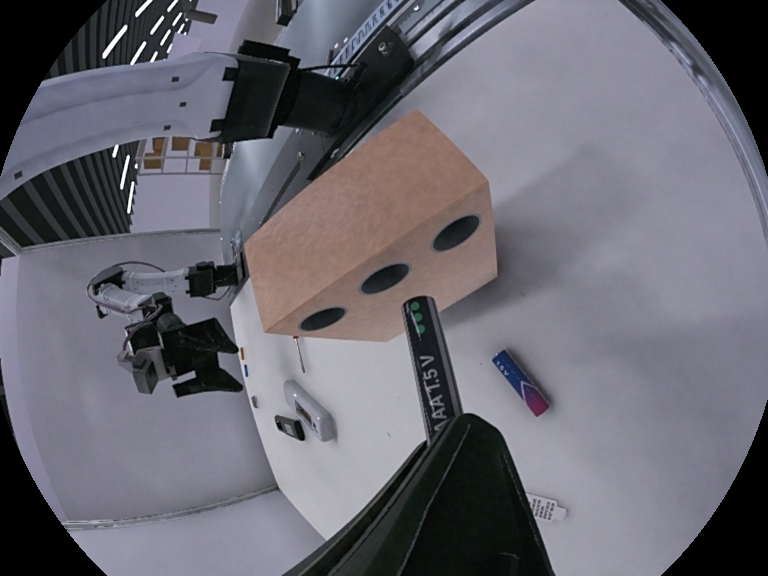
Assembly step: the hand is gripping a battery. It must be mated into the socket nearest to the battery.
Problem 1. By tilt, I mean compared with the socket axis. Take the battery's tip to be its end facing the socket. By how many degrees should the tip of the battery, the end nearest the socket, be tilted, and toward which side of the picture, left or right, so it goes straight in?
13.1° to the left
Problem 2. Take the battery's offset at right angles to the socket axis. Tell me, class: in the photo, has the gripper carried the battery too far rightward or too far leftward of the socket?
It has carried it too far rightward.
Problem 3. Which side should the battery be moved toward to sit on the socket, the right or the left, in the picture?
left
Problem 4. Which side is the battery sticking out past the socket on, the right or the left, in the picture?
right
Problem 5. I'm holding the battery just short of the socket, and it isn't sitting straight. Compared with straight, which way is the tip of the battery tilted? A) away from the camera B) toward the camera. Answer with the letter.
A
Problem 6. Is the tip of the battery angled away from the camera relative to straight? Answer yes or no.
yes
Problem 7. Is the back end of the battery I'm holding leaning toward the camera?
Yes.
